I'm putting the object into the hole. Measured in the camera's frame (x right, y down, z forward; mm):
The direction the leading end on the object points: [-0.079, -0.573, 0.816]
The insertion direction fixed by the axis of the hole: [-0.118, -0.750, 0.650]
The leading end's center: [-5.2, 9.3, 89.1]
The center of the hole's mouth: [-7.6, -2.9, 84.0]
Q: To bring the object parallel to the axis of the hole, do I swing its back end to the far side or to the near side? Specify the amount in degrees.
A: Far side, 14.0°
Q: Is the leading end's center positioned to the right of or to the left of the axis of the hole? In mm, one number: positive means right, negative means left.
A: 1.6
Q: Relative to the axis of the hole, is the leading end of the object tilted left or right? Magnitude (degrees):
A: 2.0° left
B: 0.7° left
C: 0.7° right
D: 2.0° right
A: D
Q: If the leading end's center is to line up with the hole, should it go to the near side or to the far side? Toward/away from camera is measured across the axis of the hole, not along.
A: Near side
